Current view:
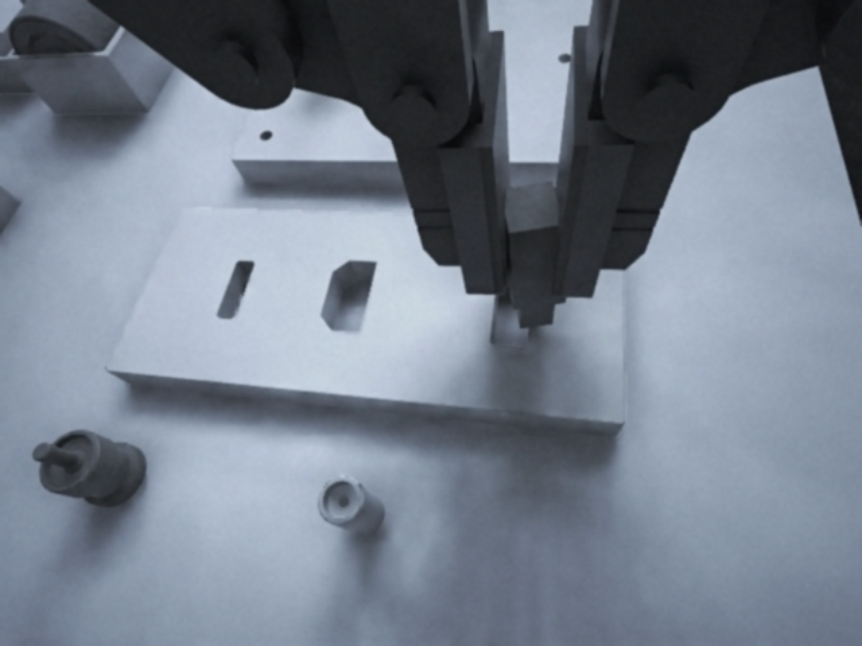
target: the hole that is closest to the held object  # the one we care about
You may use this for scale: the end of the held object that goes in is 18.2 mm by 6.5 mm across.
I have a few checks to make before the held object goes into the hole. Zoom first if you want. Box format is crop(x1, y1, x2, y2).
crop(400, 140, 660, 400)
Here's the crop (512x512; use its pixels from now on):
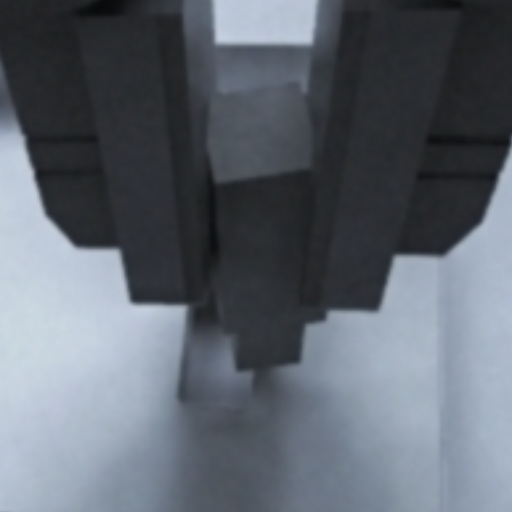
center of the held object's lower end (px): [252, 292]
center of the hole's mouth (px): [221, 323]
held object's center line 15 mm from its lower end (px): [255, 206]
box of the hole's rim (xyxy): [176, 247, 262, 407]
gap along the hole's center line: 0.0039 m
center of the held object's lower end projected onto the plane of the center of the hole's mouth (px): [252, 311]
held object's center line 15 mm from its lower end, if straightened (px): [256, 207]

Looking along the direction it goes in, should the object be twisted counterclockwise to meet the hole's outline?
No.

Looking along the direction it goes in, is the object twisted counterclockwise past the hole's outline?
Yes.

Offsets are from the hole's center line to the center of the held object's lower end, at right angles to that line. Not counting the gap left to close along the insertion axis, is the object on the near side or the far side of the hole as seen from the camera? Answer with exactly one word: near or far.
far

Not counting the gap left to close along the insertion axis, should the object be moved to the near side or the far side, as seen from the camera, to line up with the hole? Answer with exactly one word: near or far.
near

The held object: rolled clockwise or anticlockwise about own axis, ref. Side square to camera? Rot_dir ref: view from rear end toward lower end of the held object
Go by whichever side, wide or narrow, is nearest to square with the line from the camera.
anticlockwise
